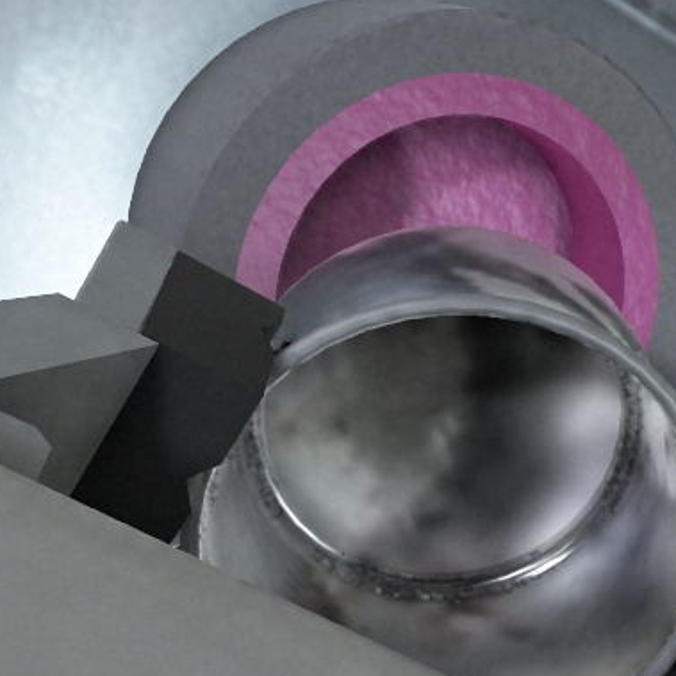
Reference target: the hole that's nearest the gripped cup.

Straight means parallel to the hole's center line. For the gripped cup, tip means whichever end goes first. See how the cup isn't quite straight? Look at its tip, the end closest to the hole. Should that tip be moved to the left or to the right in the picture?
Left

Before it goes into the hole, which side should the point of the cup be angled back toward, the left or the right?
It should be angled back toward the left.

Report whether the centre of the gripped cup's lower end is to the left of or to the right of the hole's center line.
Left

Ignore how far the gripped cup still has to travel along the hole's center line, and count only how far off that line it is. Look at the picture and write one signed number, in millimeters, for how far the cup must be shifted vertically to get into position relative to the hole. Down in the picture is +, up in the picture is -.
-4 mm

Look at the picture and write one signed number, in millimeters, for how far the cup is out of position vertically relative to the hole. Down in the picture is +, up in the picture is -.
+4 mm

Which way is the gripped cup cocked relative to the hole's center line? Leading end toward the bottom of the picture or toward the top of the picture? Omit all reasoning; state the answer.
Up

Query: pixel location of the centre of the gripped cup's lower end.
(443, 415)

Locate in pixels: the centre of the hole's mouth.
(458, 298)

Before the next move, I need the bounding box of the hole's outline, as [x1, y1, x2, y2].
[275, 114, 623, 475]

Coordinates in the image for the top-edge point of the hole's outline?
(456, 114)

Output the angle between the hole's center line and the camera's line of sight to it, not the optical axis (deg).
25°

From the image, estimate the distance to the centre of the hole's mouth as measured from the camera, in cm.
16.3 cm

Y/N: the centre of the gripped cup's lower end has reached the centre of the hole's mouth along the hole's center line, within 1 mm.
No

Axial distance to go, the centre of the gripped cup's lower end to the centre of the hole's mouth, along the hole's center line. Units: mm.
26 mm
